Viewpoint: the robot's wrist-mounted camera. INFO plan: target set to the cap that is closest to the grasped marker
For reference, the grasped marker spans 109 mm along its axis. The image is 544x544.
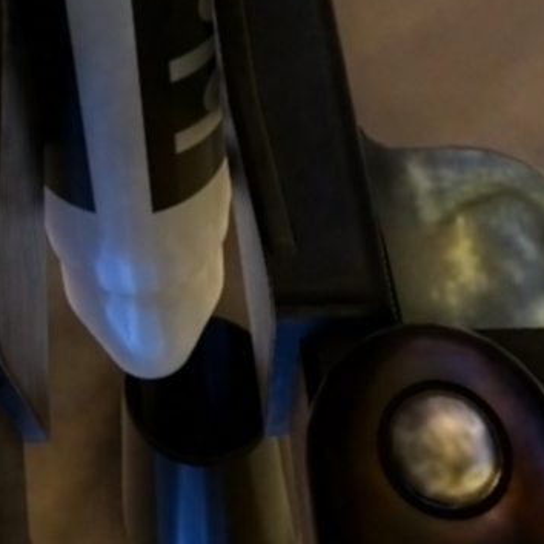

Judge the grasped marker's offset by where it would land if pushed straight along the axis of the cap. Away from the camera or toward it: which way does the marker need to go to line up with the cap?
away
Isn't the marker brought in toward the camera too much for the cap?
Yes
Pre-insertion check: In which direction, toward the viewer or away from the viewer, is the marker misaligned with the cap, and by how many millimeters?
Toward the viewer, 2 mm
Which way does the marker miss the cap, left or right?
left
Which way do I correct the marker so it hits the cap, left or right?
right
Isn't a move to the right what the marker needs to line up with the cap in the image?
Yes
